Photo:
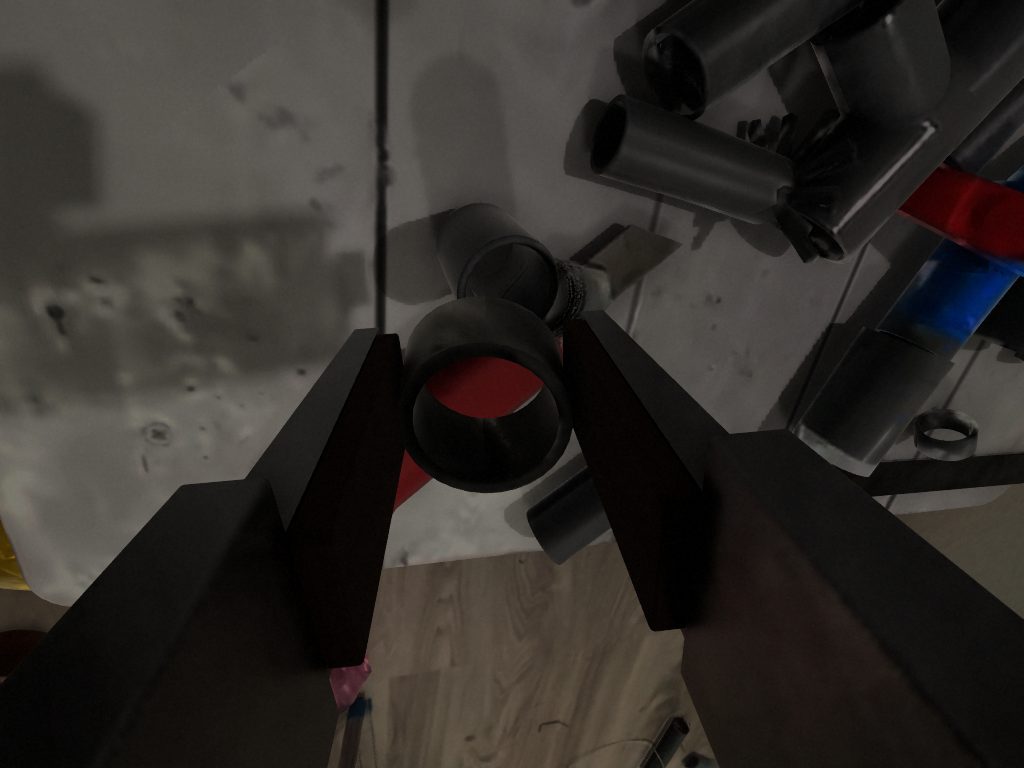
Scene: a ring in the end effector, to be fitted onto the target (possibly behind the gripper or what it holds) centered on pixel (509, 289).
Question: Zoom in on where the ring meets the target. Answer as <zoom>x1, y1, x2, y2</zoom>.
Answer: <zoom>240, 100, 640, 500</zoom>
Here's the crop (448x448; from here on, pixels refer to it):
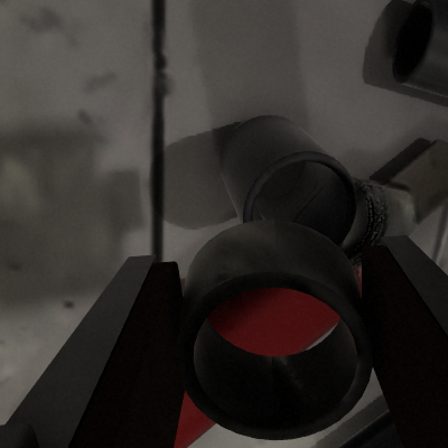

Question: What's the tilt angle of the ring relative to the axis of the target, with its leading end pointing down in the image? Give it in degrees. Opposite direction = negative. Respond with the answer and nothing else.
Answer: -1

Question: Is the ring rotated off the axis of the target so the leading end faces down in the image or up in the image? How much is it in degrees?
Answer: 1 degree up

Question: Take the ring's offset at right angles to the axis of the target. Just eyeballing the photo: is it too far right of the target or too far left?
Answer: It's too far left.

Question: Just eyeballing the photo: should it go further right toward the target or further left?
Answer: It should go further right.

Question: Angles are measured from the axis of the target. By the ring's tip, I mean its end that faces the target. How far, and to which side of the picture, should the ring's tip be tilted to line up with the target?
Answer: 10° to the left
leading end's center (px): (273, 295)
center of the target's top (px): (301, 212)
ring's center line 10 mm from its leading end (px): (275, 329)
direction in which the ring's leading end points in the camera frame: [-0.08, -0.50, 0.86]
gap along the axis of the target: 37 mm
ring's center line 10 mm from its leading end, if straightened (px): (288, 327)
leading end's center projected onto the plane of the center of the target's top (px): (235, 218)
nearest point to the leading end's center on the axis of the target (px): (359, 285)
